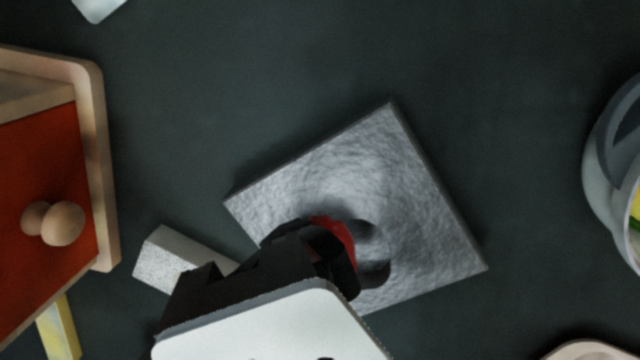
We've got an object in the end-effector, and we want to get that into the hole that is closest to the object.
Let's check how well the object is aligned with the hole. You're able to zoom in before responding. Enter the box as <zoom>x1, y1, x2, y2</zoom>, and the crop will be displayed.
<zoom>180, 120, 420, 360</zoom>
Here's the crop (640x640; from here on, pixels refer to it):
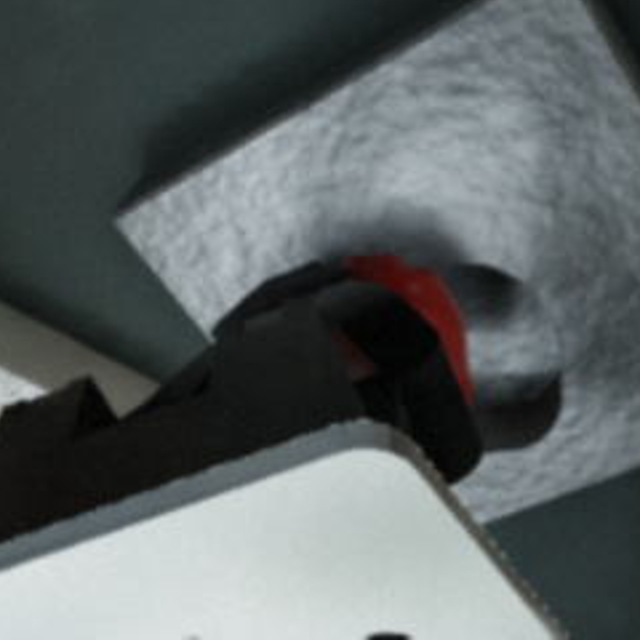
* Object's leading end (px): (354, 359)
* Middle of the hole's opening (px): (447, 366)
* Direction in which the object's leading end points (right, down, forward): [0.02, -0.44, 0.90]
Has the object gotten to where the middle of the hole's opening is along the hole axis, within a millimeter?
No
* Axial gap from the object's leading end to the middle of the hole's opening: 9.8 mm
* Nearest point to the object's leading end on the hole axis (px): (443, 394)
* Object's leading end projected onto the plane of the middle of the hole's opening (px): (361, 332)
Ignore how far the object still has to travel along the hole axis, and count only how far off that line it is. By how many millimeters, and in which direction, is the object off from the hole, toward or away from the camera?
4.2 mm toward the camera
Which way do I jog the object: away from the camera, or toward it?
away
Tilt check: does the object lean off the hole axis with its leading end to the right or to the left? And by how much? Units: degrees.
7° left
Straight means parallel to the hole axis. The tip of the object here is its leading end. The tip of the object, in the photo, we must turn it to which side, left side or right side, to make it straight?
right
